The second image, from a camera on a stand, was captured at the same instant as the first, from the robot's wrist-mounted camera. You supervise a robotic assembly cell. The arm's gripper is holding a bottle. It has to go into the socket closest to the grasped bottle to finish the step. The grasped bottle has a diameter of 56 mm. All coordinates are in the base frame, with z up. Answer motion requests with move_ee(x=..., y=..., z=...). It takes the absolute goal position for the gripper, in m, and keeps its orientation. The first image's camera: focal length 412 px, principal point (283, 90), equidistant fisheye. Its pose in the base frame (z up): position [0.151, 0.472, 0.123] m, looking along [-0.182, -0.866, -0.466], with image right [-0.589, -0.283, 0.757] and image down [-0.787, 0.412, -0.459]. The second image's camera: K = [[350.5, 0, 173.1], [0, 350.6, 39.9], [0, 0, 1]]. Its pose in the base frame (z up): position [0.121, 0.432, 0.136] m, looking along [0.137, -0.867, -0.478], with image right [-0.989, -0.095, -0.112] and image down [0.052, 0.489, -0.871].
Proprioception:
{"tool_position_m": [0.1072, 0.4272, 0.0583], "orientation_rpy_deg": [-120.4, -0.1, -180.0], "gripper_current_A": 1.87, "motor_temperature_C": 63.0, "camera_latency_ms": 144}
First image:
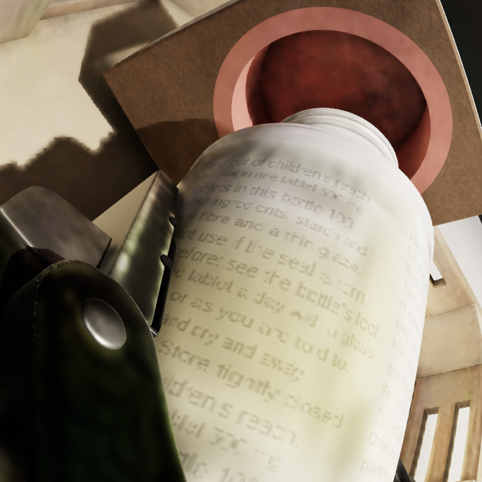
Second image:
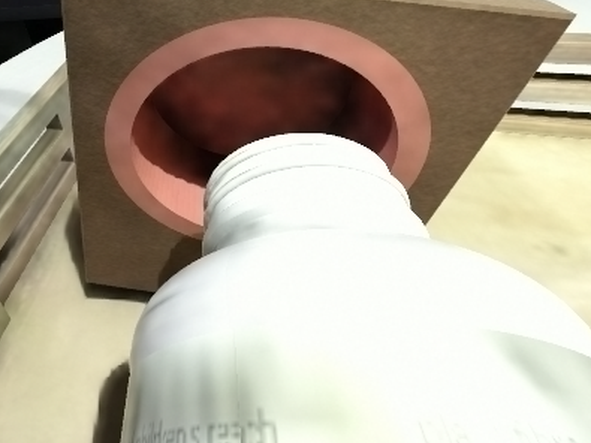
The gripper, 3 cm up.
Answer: move_ee(x=0.1072, y=0.4272, z=0.0883)
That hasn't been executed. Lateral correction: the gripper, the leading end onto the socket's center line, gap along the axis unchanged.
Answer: move_ee(x=0.1137, y=0.4272, z=0.0590)
